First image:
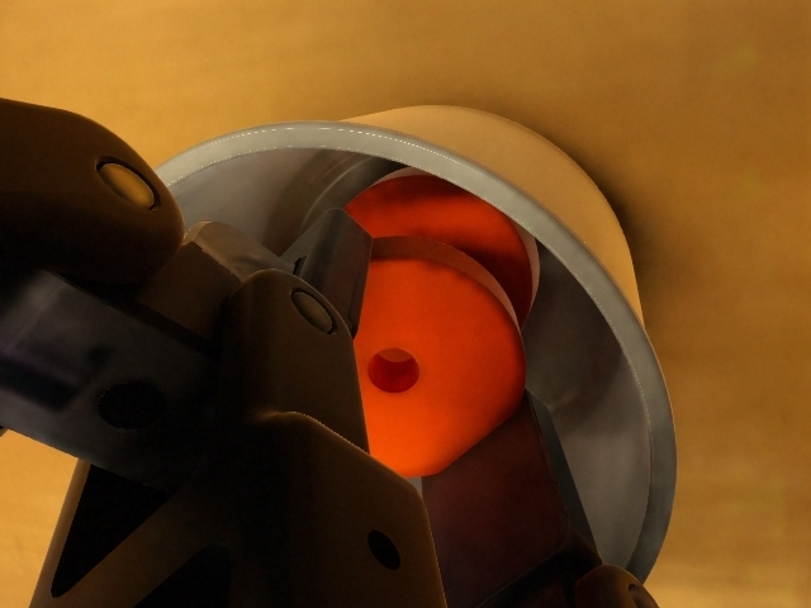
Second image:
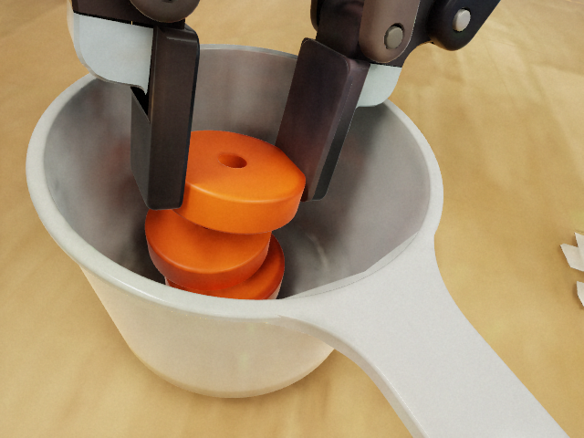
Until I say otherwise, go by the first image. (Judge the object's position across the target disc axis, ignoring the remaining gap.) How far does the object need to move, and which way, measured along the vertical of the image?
5.6 mm toward the top
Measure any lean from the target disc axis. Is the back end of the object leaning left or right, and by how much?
Right, 16°
